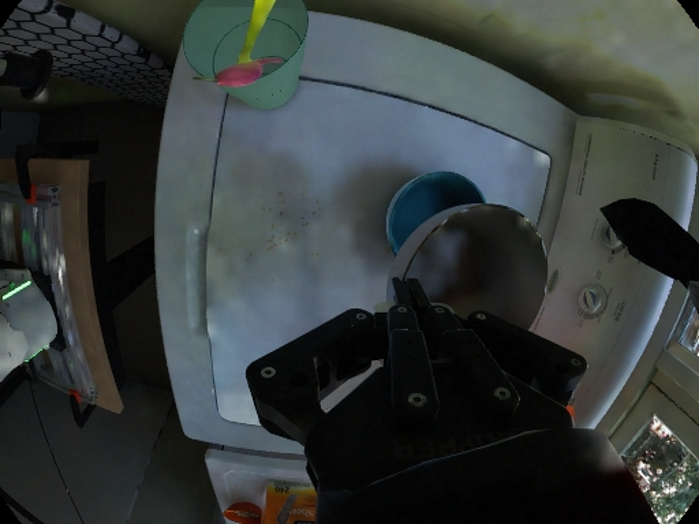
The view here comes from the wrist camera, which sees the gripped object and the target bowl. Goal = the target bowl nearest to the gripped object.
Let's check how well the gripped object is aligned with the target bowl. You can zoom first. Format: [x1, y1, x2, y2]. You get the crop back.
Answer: [270, 130, 520, 380]
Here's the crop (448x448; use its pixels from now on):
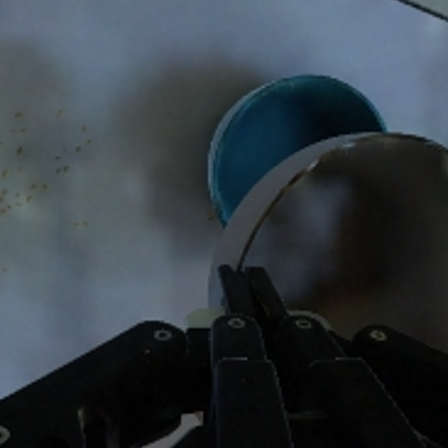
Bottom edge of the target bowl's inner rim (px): (301, 267)
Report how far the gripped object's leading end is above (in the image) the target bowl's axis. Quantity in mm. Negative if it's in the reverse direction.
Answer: -17.9
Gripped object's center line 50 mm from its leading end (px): (368, 289)
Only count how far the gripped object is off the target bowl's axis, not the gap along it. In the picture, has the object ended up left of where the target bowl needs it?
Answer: Yes
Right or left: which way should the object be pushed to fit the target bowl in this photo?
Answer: It should be pushed to the right.
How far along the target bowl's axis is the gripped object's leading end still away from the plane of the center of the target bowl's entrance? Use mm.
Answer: Hard to tell from this far: roughly 59 to 90 mm. A closer look would help.
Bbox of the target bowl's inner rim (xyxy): [217, 79, 389, 267]
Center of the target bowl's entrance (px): (310, 177)
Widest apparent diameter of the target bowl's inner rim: 190 px
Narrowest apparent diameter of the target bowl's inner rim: 168 px
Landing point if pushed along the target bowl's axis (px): (262, 208)
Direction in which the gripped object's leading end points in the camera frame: [-0.12, -0.27, 0.96]
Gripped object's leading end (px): (312, 250)
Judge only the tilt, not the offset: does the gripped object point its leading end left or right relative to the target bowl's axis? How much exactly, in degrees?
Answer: Left, 0.2°
